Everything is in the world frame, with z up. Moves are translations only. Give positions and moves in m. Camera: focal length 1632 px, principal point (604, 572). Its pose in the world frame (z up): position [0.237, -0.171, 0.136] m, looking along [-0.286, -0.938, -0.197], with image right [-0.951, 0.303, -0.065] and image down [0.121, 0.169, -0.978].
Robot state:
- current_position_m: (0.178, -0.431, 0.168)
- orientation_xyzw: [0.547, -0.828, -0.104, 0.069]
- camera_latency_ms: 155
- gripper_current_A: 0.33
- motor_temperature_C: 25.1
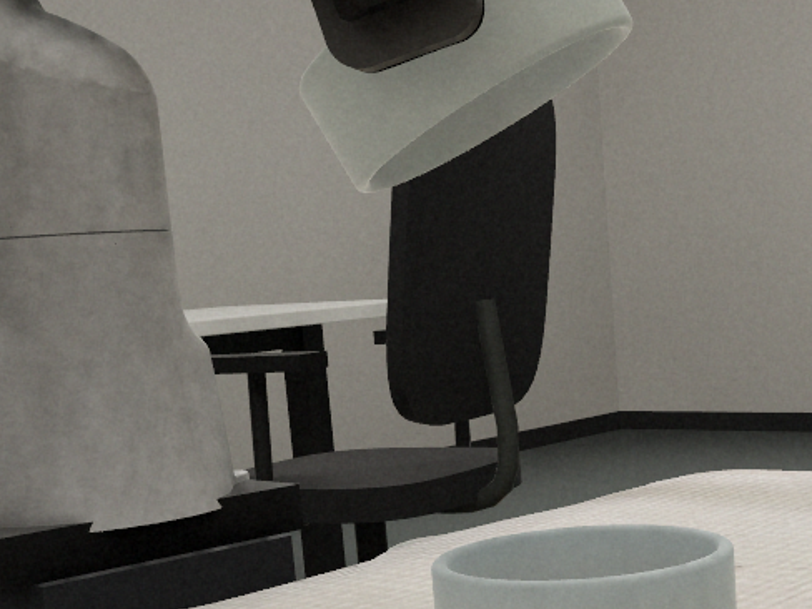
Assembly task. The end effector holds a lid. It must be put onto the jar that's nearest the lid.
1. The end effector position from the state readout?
(0.178, -0.431, 0.168)
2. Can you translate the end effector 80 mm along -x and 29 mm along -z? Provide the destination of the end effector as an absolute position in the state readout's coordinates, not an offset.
(0.098, -0.431, 0.139)
